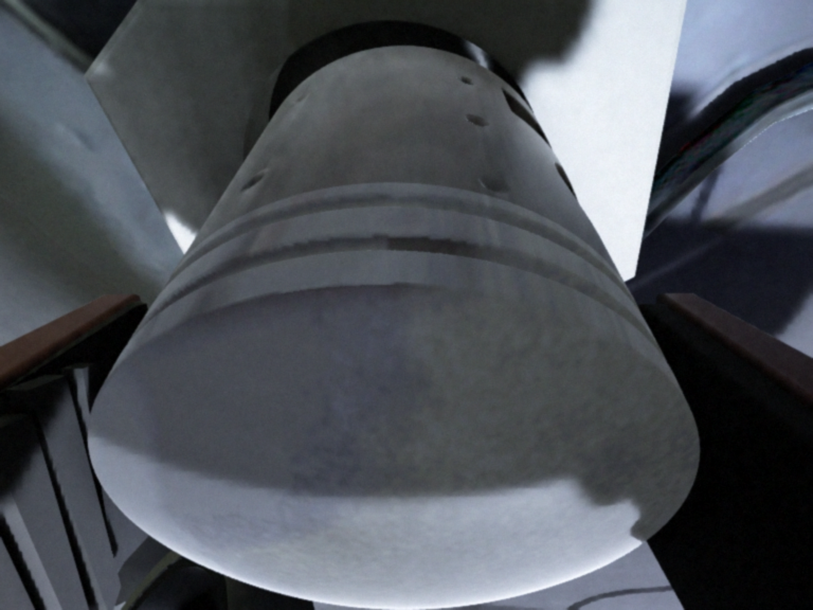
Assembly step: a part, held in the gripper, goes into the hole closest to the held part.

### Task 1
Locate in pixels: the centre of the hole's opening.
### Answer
(393, 190)
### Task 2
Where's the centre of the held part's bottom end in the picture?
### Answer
(404, 207)
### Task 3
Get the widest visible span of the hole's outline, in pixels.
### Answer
302
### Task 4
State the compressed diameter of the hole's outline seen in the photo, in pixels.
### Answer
279
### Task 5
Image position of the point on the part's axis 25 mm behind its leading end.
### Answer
(401, 287)
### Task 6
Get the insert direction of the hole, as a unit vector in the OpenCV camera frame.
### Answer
[0.04, -0.66, 0.75]
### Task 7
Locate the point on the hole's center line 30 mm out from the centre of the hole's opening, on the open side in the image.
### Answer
(381, 286)
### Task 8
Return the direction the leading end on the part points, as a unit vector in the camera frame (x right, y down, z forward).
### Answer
[0.02, -0.65, 0.76]
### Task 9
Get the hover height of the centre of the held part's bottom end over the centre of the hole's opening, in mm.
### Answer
2
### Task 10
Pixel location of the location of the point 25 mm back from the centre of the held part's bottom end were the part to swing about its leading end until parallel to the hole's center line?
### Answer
(398, 288)
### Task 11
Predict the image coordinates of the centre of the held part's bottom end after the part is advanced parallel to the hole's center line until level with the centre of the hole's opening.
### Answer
(405, 201)
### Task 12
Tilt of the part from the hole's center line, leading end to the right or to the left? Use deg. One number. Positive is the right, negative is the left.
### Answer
-1
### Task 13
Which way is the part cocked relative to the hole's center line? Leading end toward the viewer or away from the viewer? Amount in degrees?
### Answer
0°
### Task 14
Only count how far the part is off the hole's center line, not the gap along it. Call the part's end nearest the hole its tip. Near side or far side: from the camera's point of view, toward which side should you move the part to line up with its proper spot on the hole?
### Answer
Near side
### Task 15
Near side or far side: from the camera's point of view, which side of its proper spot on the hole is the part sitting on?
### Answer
Far side
